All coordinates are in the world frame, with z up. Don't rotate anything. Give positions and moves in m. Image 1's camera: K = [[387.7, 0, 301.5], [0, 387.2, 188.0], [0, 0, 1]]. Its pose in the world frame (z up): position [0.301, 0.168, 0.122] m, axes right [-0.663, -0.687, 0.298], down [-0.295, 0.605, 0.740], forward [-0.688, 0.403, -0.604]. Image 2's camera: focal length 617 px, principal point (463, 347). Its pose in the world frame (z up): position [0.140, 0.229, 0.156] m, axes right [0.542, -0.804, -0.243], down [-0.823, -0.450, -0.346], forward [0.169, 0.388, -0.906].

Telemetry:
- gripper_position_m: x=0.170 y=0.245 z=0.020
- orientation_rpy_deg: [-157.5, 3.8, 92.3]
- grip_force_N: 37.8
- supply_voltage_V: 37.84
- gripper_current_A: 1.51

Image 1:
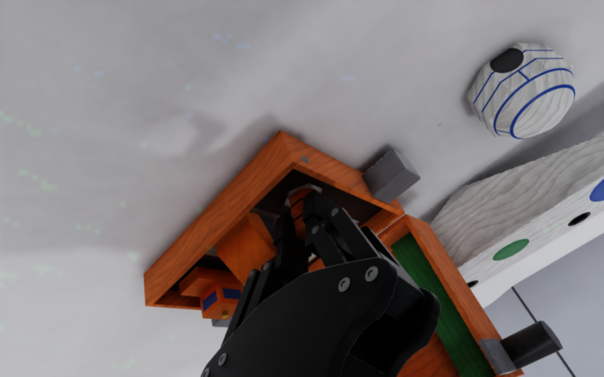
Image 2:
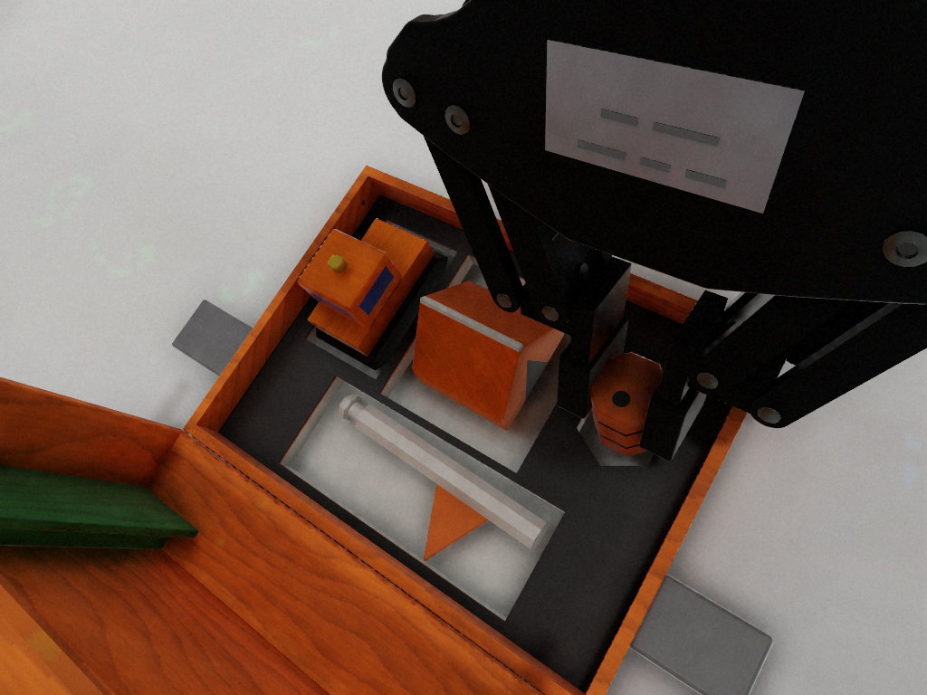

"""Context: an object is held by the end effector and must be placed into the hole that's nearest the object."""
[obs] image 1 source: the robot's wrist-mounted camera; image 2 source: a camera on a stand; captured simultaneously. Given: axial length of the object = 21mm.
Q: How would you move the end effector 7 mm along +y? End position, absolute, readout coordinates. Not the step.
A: x=0.170 y=0.252 z=0.020
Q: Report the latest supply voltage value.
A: 37.84 V
